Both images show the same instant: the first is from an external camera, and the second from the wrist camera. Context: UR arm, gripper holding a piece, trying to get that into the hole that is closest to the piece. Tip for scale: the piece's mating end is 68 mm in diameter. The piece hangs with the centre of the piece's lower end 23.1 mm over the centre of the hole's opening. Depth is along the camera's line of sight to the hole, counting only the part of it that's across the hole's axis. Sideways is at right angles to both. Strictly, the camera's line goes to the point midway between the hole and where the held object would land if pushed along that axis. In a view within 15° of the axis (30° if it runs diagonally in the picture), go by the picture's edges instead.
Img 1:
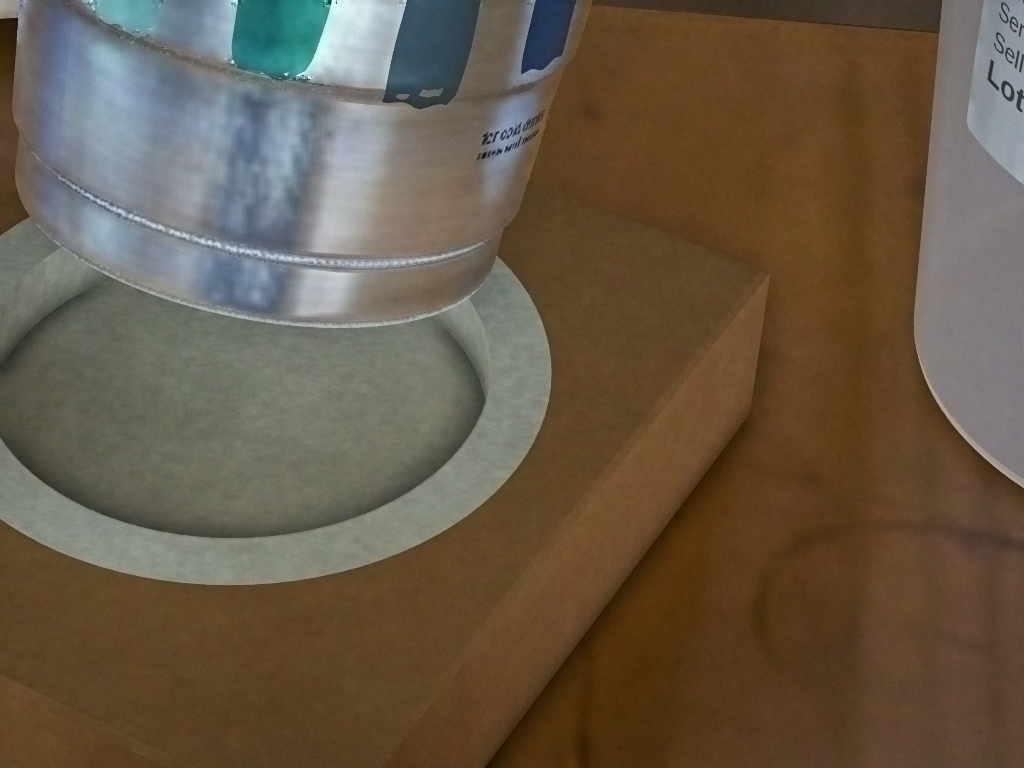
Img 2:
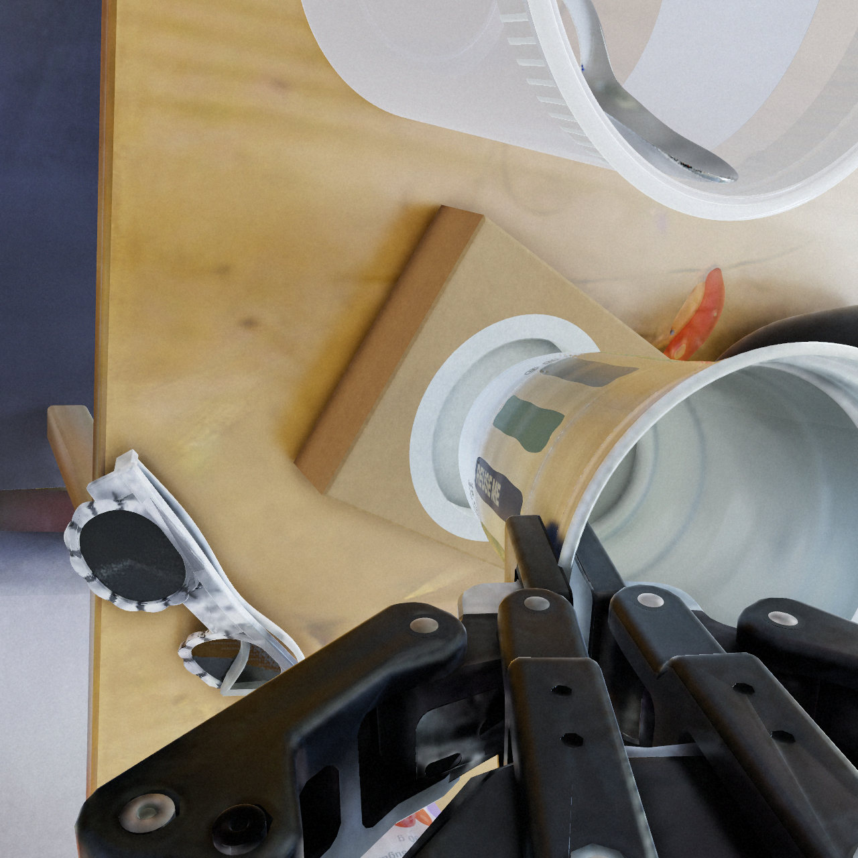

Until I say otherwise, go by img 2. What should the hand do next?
Swing the piece's back end 18 degrees farther from the camera, pivoting on its leading end. Move the piece 3.5 mm farther from the camera. Then push it straight in.
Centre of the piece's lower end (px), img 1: [256, 219]
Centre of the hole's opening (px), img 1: [237, 358]
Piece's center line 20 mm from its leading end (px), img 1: [282, 83]
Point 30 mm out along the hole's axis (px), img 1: [234, 189]
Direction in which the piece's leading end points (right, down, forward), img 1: [-0.21, 0.88, 0.43]
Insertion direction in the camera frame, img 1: [-0.05, 0.74, 0.67]
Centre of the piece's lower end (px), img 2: [549, 449]
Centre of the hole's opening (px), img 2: [517, 432]
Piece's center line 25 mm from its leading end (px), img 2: [579, 467]
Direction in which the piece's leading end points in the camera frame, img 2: [-0.23, -0.20, 0.95]
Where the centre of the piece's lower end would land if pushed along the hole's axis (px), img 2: [512, 426]
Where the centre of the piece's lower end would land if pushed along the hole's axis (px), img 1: [257, 347]
